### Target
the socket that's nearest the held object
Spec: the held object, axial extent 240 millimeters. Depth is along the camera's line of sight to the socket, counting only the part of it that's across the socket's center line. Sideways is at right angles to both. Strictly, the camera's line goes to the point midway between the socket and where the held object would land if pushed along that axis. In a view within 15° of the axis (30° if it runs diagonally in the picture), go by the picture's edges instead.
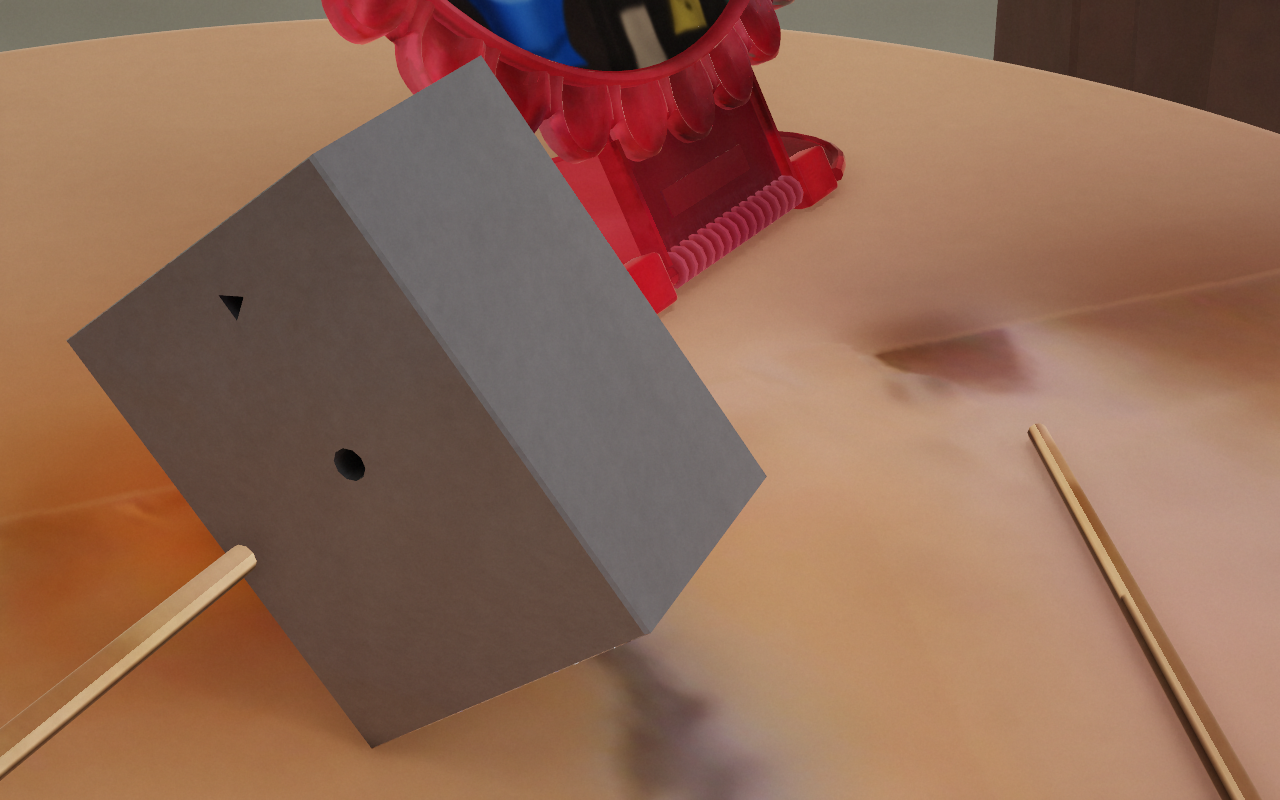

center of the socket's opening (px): [349, 464]
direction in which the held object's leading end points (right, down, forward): [0.40, -0.40, 0.83]
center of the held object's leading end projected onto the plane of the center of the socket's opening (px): [349, 466]
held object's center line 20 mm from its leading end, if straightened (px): [144, 644]

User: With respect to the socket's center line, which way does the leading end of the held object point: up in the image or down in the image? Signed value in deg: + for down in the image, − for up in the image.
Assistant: 2

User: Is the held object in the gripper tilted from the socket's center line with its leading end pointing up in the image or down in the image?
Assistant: down

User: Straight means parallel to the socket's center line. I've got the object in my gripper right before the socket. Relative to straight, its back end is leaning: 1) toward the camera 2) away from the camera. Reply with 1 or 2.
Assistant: 1

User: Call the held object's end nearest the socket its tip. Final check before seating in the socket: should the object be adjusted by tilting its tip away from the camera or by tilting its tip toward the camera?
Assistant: It should be adjusted by tilting its tip 3° toward the camera.

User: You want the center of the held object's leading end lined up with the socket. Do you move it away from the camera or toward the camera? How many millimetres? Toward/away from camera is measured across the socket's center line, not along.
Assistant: 0.3 mm toward
